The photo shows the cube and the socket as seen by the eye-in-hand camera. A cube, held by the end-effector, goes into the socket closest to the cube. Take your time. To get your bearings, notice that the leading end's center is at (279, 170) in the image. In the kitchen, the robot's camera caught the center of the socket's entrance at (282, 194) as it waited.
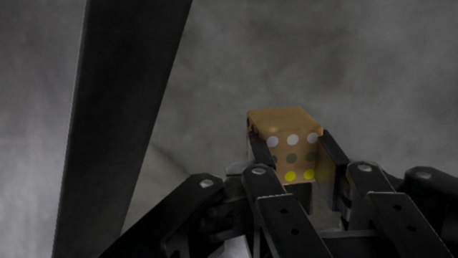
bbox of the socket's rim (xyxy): [248, 177, 313, 215]
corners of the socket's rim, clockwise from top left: (256, 177), (311, 182), (313, 215), (248, 208)
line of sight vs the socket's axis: 57.6 deg
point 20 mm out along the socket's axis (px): (284, 161)
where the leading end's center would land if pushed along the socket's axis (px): (278, 196)
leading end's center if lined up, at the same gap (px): (283, 168)

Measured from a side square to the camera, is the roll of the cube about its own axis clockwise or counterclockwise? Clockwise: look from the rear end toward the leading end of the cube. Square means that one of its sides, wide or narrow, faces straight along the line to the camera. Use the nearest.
counterclockwise

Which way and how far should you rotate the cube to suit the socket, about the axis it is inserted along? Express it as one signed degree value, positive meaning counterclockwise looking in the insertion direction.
-21.6°

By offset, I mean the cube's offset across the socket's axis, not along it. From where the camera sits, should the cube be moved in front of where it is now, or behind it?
behind

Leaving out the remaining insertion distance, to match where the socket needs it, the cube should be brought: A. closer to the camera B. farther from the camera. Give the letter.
B
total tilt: 1.3 deg
